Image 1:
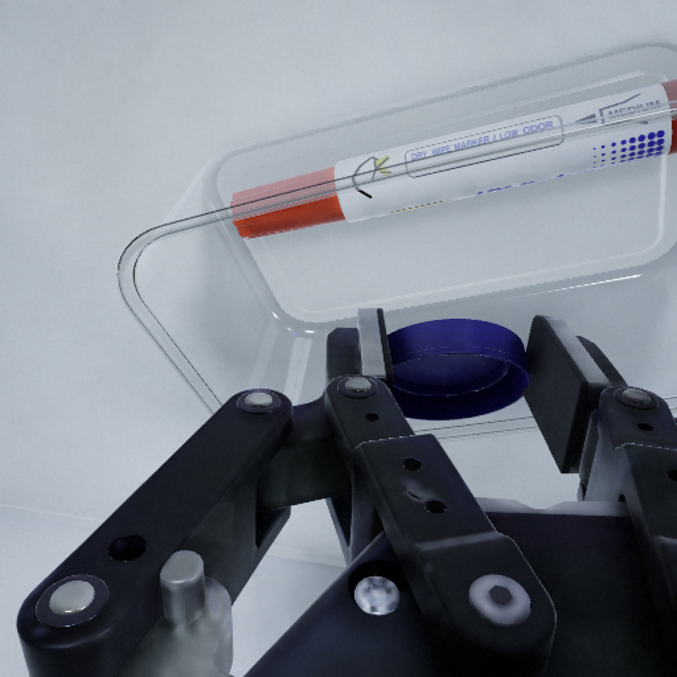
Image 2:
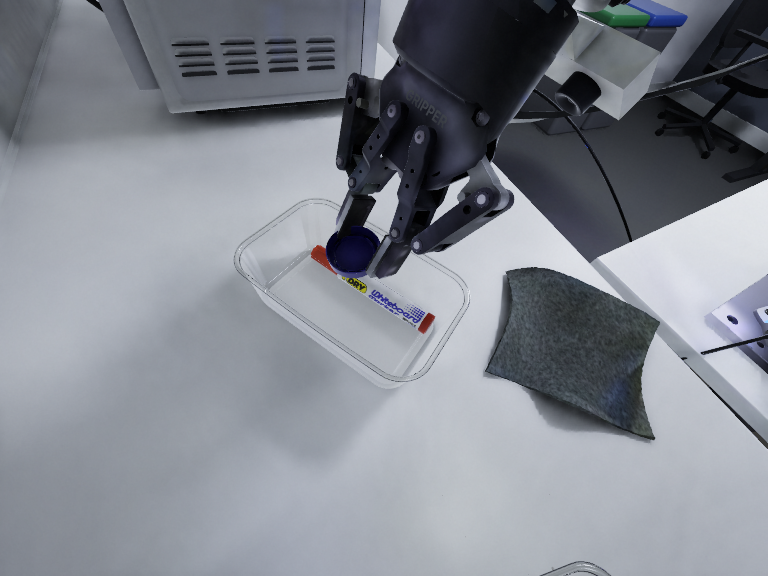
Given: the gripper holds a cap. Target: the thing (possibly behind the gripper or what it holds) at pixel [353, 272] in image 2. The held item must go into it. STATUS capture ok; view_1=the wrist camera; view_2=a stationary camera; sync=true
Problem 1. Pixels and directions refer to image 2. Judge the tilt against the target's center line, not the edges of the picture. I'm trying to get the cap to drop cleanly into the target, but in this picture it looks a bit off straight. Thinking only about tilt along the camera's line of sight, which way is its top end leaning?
Toward the camera

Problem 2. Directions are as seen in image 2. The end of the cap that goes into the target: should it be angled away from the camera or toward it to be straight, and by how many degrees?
Toward the camera, 10°

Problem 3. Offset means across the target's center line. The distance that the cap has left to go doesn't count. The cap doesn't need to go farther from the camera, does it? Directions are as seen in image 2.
No, it doesn't.

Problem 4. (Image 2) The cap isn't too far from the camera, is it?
Yes, it is.

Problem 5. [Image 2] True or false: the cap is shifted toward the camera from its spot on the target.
False

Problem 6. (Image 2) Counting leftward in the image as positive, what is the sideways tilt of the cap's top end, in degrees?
8°

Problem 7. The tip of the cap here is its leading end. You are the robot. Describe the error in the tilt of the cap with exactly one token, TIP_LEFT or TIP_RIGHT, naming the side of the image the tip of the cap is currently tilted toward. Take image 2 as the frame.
TIP_RIGHT

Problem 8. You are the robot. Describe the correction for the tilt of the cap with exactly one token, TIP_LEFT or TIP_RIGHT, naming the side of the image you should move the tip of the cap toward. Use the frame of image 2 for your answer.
TIP_LEFT
